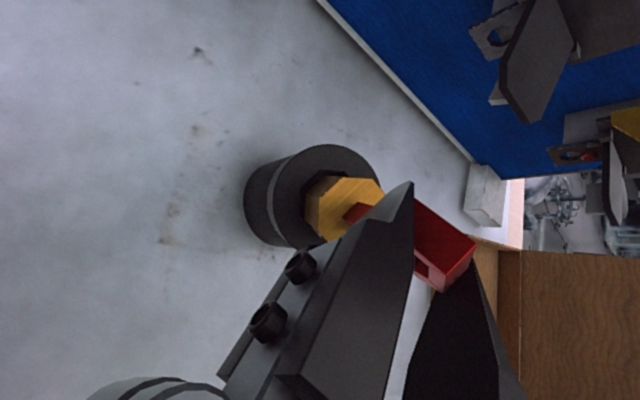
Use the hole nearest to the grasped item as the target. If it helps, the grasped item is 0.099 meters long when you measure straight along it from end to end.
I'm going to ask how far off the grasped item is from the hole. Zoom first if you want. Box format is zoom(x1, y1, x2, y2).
zoom(210, 40, 570, 400)
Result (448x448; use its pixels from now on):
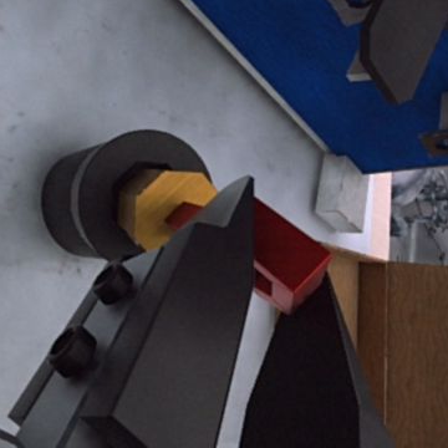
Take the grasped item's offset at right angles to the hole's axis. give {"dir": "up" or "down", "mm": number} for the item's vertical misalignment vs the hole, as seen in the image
{"dir": "down", "mm": 2.5}
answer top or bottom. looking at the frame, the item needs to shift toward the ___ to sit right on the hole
top
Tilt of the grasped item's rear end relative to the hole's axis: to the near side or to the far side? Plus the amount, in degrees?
Near side, 3.1 degrees
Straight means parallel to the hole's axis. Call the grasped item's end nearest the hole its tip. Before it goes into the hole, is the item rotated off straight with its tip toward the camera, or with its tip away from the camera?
It's rotated with its tip away from the camera.
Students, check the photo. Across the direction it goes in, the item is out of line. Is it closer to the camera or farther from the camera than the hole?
Farther
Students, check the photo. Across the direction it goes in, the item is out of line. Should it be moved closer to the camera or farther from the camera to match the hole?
Closer
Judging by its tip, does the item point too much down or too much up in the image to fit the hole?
up
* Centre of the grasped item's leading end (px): (156, 208)
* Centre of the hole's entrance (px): (150, 201)
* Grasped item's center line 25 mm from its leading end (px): (175, 216)
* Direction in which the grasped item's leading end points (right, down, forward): [-0.22, -0.09, 0.97]
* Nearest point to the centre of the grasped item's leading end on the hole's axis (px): (151, 201)
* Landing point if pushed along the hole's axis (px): (154, 208)
